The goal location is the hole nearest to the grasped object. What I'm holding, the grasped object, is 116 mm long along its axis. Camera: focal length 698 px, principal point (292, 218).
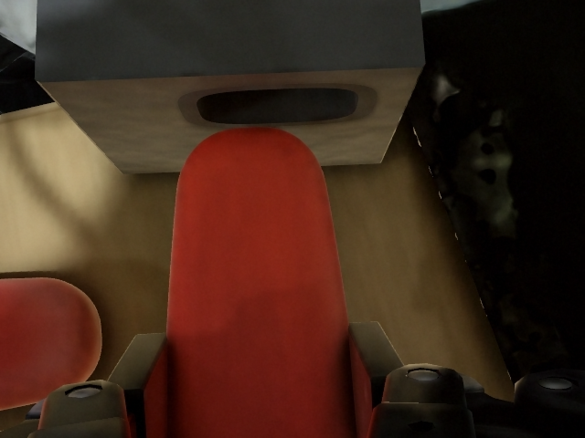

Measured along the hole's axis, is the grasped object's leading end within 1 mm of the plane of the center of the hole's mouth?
No

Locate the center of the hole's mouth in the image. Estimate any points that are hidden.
(278, 107)

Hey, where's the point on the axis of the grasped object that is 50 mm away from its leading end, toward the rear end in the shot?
(259, 346)

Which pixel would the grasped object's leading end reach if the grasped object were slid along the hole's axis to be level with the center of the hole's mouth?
(249, 107)

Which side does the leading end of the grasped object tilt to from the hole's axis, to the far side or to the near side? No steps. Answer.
Far side

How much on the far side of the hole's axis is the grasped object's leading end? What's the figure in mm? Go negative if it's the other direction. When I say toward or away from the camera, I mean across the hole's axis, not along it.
-0.2

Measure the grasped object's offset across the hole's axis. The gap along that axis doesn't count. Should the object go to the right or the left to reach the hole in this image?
The right

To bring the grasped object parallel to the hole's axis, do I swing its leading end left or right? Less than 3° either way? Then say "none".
none

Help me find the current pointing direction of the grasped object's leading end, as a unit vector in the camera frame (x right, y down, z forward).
[-0.06, -0.95, 0.31]

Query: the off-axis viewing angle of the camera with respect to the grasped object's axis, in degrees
65°

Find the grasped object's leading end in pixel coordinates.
(249, 135)

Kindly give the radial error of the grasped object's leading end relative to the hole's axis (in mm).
7.0 mm
